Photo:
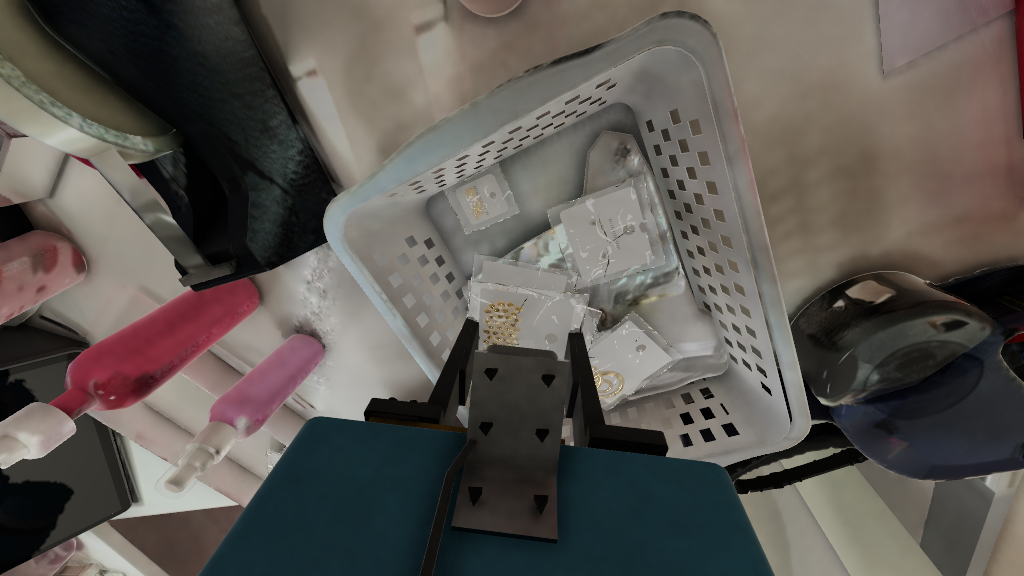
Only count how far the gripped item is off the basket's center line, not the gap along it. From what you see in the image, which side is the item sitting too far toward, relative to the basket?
The left
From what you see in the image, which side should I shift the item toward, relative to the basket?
The right
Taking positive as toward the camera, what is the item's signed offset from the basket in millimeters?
+4.8 mm
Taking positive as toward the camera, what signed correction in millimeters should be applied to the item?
-4.8 mm
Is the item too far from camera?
No
